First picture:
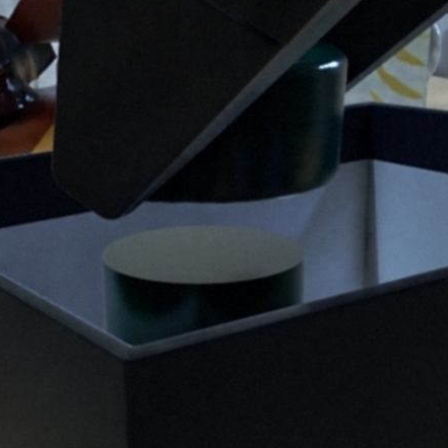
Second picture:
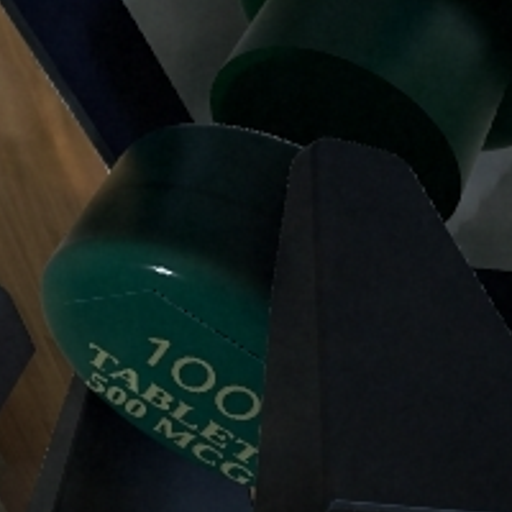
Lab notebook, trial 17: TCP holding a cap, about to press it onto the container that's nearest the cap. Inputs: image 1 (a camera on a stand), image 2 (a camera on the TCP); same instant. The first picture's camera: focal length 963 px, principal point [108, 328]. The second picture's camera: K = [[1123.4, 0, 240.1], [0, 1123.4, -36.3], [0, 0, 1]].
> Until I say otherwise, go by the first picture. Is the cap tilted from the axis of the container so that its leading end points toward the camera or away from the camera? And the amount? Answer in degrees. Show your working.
Leading end at [198, 174]
10 mm back along its center line: [199, 104]
If it were straight, that would be at [197, 104]
The difference has a component of 0.1 px away from the camera
At about 0.98 px/mm, that's 0.1 / 0.98 = 0.1 mm
Its back end leans asin(0.1 / 10) = 1° that way, so its leading end points toward the camera
Answer: Toward, 1°

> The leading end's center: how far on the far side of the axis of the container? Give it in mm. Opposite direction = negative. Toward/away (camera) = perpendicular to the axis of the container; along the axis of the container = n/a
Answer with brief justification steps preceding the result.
The first picture: leading end at [198, 174], container at [202, 251]
The second picture: leading end at [276, 249], container at [330, 148]
Let g be the gap along the axis, d the offset away from the first picture's camera, and s the offset to the right in the first picture
s ≈ -0.5 mm
In the first picture it looks 11.2 mm out along the axis: 0.96 g + 0.28 d = 11.2
In the second picture it looks 12.4 mm out along the axis: 0.81 g - 0.58 d - 0.08 s = 12.4
Solving: g = 12.7 mm, d = -3.6 mm
Answer: -3.6

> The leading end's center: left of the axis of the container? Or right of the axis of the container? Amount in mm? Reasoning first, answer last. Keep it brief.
Leading end at [198, 174], container at [202, 251]
Gap along the axis ≈ 12.7 mm
Pushed straight on, it lands at [199, 258]
Its miss has a component of 3.4 px left
Scale that way ≈ 6.66 px/mm
Offset = 3.4 / 6.66 = 0.5 mm
Answer: Left, 0.5 mm

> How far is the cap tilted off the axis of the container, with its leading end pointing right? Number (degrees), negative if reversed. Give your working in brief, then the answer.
Leading end at [198, 174]
10 mm back along its center line: [199, 104]
If it were straight, that would be at [197, 104]
The difference has a component of 1.5 px right
At about 7.13 px/mm, that's 1.5 / 7.13 = 0.2 mm
Its back end leans asin(0.2 / 10) = 1° that way, so its leading end points left
Answer: -1
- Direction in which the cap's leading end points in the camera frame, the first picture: [0.02, 0.94, 0.35]
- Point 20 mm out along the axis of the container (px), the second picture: [255, 288]
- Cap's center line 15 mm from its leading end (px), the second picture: [216, 366]
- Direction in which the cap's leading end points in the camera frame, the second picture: [0.42, -0.61, 0.67]
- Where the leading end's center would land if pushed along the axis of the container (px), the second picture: [321, 164]
